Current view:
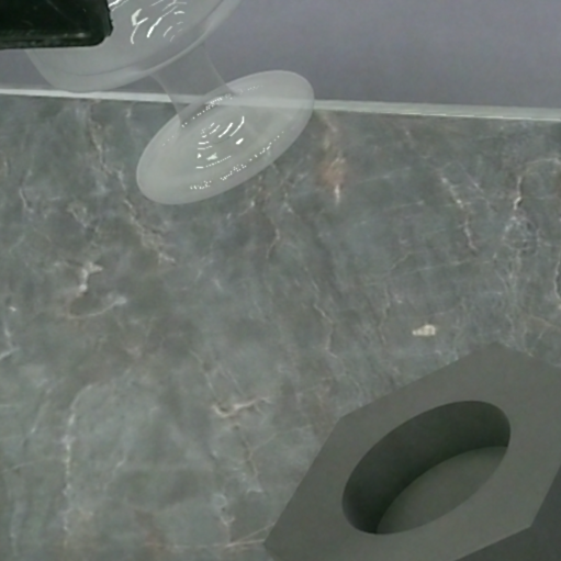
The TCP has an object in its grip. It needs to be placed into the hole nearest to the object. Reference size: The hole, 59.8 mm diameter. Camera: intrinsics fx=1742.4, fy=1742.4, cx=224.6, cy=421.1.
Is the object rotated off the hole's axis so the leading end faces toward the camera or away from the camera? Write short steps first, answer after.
If it were straight, the object would be seen about 71° from end-on
It's seen about 65° from end-on
Its back end leans 71 - 65 = 6° toward the camera, so its leading end points away from the camera
Answer: away
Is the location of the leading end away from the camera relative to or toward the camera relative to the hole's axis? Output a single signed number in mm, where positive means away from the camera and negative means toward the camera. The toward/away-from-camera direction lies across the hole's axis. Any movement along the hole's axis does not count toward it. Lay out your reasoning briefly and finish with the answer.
Leading end at [228, 143], hole at [424, 465]
Gap along the axis ≈ 123.0 mm
Pushed straight in, it lands at [432, 451]
Its miss has a component of 7.5 px away from the camera
Scale that way ≈ 1.66 px/mm
Offset = 7.5 / 1.66 = 4.5 mm
Answer: 4.5
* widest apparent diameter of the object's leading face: 198 px
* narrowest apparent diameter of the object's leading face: 84 px
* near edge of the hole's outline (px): [453, 509]
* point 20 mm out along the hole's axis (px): [393, 419]
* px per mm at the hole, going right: 3.2
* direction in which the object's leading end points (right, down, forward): [0.47, 0.70, 0.54]
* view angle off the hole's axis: 58 degrees
